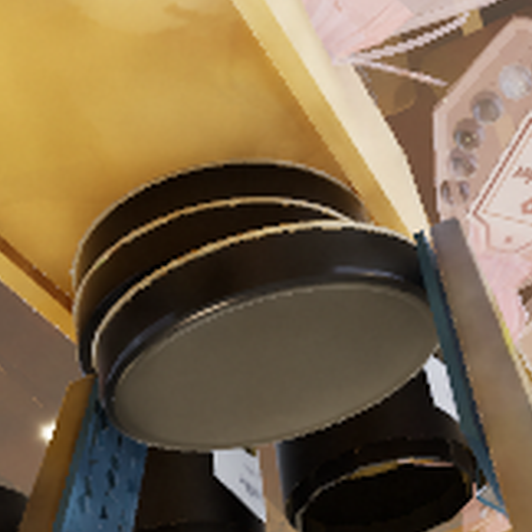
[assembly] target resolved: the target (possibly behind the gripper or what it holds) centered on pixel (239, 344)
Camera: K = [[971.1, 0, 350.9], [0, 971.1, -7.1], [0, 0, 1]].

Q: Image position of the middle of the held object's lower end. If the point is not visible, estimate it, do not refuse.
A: [270, 322]
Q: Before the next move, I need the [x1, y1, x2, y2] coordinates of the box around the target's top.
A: [77, 243, 390, 430]
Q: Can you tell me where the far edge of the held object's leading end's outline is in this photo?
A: [278, 396]
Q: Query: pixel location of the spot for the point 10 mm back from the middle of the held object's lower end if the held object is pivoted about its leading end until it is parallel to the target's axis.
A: [278, 369]
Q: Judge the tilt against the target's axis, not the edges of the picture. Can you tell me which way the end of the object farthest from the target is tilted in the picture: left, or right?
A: Right
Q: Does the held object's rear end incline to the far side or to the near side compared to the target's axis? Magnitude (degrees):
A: far side, 7.0°
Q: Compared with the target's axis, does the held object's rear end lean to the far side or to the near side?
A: far side
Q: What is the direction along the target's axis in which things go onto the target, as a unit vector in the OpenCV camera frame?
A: [-0.20, -0.59, 0.78]
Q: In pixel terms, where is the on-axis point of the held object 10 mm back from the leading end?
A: [281, 371]
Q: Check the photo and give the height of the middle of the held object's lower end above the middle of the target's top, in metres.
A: 0.007 m
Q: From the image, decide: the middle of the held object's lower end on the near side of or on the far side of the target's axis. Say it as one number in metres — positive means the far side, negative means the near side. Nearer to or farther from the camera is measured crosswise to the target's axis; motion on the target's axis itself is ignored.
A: -0.016
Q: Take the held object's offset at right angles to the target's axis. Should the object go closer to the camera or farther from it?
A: Farther
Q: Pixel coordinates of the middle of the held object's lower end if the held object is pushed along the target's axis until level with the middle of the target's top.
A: [266, 292]
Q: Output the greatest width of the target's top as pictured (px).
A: 316 px
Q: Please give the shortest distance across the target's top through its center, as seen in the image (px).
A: 180 px
